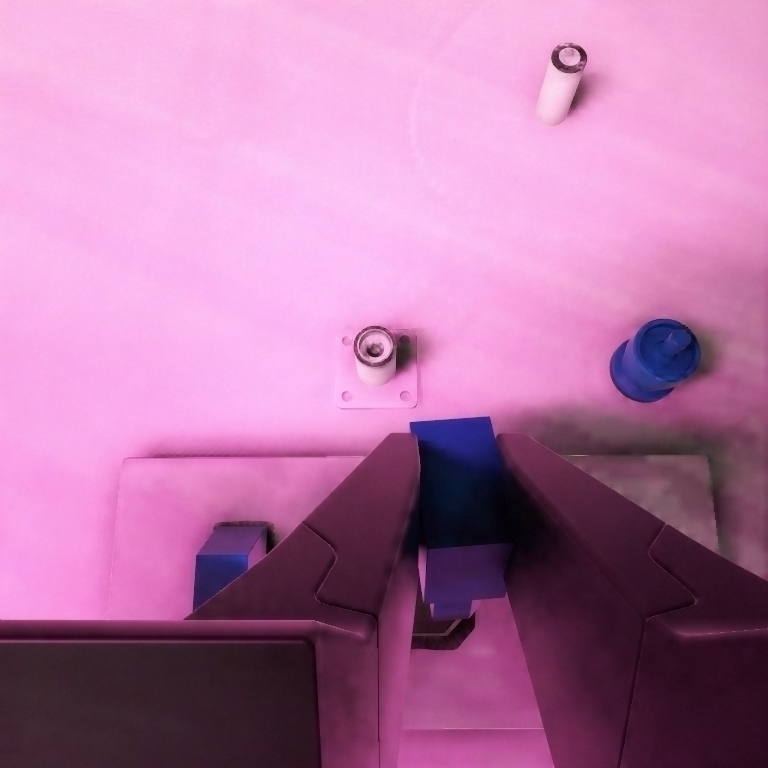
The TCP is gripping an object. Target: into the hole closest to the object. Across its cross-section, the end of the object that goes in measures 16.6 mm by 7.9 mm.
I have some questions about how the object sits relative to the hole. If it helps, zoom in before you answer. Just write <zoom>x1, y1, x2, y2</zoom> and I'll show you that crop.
<zoom>240, 458, 550, 768</zoom>
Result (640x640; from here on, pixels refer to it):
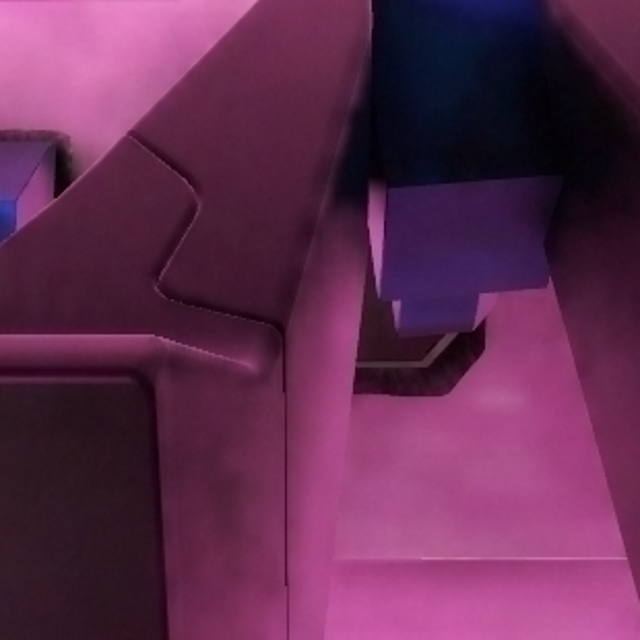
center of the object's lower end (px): (432, 234)
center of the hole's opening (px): (407, 262)
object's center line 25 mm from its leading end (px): (454, 54)
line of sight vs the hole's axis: 4°
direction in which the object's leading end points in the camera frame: [0.01, 0.67, 0.74]
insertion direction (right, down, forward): [0.01, 0.26, 0.96]
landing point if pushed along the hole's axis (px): (416, 237)

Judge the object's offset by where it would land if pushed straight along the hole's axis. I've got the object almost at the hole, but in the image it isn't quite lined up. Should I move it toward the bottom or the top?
bottom

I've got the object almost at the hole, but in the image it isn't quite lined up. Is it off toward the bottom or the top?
top

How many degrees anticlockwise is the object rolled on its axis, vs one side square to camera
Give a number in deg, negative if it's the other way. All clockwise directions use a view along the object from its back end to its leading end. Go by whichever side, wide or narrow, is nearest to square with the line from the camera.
15

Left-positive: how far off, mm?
-0.9 mm

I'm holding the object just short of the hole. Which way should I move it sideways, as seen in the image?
Left.

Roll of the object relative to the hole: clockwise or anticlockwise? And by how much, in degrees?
anticlockwise, 5°

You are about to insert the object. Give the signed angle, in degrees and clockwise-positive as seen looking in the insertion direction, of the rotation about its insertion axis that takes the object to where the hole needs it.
+5°

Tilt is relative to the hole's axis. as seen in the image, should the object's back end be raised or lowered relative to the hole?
it should be lowered.

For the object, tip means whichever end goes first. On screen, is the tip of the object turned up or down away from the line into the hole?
down

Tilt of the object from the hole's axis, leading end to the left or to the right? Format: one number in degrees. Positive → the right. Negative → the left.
0
